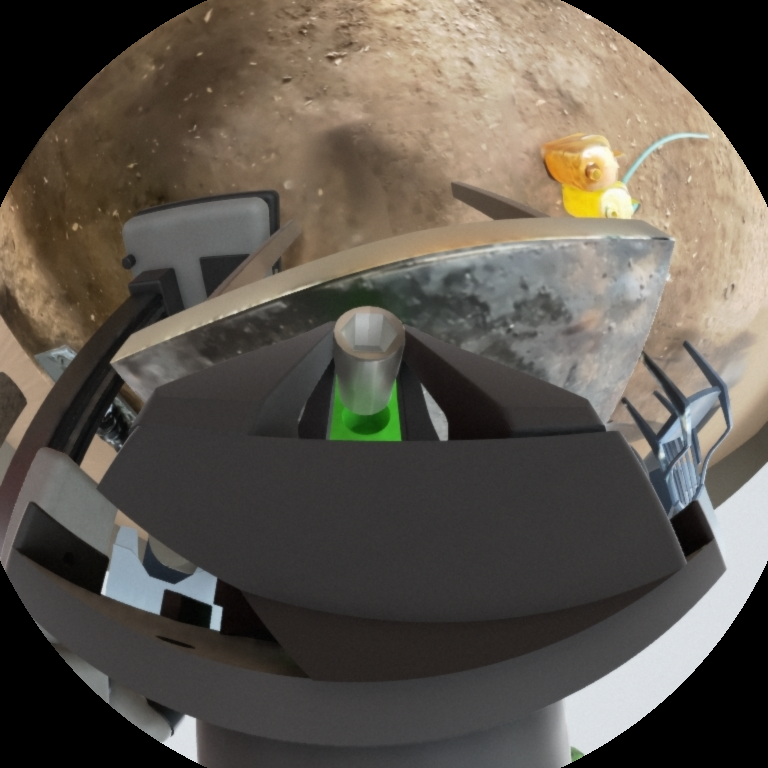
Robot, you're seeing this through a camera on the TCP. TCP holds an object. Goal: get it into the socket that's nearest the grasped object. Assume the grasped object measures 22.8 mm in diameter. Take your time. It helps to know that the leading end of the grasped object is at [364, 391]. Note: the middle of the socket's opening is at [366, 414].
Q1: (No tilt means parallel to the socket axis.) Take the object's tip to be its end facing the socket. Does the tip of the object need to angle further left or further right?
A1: Further right
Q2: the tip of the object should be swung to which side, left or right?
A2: right
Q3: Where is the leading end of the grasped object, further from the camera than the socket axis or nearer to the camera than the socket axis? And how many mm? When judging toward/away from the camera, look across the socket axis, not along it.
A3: nearer, 8 mm
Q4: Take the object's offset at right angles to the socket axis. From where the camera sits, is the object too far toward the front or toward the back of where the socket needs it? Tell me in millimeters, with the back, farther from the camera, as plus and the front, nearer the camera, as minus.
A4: -8 mm
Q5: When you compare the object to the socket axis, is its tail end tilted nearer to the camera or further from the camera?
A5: nearer
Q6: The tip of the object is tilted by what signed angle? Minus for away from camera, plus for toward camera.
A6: -14°
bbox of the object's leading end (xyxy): [338, 369, 391, 416]
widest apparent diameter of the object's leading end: 53 px
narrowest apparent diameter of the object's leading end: 46 px
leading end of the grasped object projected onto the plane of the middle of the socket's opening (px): [366, 427]
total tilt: 14°
